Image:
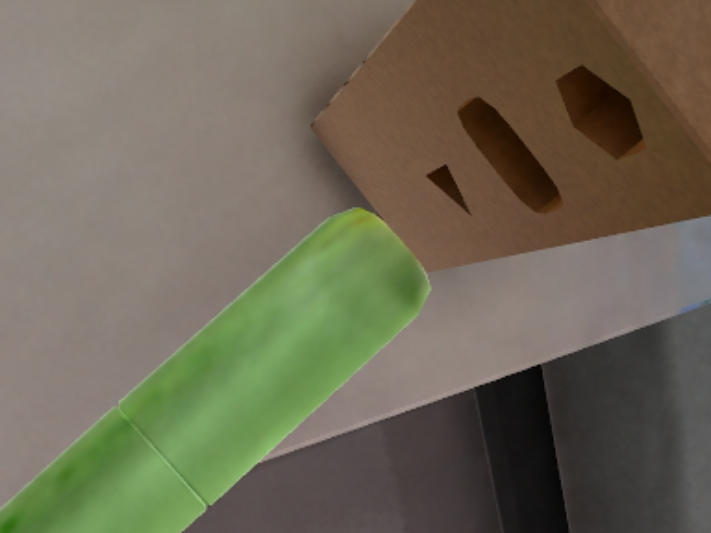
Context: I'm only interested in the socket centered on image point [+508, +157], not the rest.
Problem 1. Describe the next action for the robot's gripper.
Tilt the held object's tail end 3 degrees up in the image and 3 degrees farther from the camera, pivoting on its leading end. Move the held object 8.7 mm farther from the camera. Then push it straight in.
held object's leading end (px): (394, 246)
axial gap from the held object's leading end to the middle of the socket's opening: 20.5 mm
